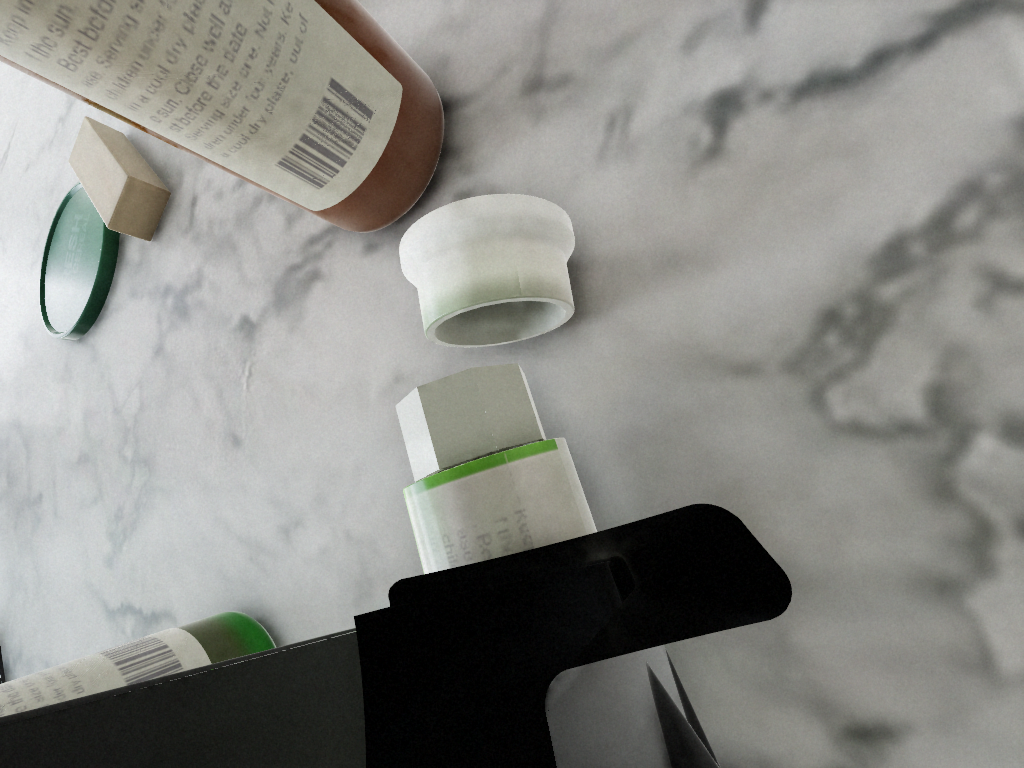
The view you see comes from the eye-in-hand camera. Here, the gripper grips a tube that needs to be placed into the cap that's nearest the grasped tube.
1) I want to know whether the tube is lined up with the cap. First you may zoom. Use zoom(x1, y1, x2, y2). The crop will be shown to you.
zoom(310, 230, 680, 600)
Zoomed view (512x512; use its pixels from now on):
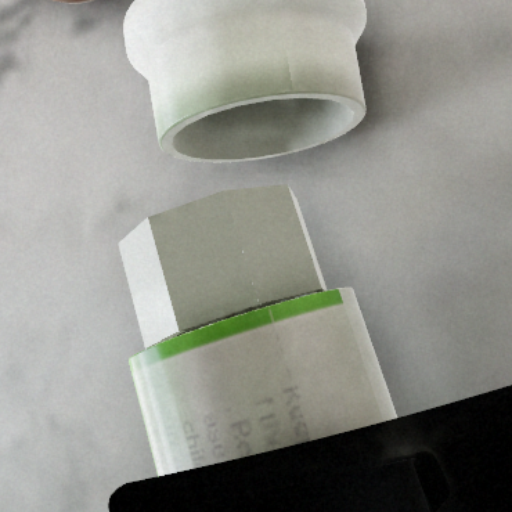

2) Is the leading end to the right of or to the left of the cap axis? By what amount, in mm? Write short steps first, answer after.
Leading end at (211, 219), cap at (263, 132)
Gap along the axis ≈ 11.6 mm
Pushed straight in, it lands at (198, 134)
Its miss has a component of 64.7 px to the left
Scale that way ≈ 7.39 px/mm
Offset = 64.7 / 7.39 = 8.8 mm
So: left, 8.8 mm

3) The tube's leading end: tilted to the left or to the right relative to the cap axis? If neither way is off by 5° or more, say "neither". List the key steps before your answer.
Leading end at (211, 219)
20 mm back along its center line: (257, 372)
If it were straight, that would be at (235, 377)
The difference has a component of 22.9 px to the right
At about 8.15 px/mm, that's 22.9 / 8.15 = 2.8 mm
Its back end leans asin(2.8 / 20) = 8° that way, so its leading end points to the left
So: left

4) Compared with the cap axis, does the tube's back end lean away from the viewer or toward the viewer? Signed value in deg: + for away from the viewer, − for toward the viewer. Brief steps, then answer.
If it were straight, the tube would be seen about 80° from end-on
It's seen about 76° from end-on
Its back end leans 80 - 76 = 4° toward the viewer, so its leading end points away from the viewer
So: -4

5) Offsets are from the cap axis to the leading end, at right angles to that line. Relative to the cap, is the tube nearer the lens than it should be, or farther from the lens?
Nearer

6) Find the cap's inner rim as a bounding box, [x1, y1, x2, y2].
[172, 98, 354, 159]

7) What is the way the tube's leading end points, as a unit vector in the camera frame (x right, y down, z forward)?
[-0.30, -0.93, 0.22]

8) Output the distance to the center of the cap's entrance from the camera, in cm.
8.6 cm

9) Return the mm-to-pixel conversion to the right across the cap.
7.2

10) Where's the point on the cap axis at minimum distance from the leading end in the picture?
(277, 213)
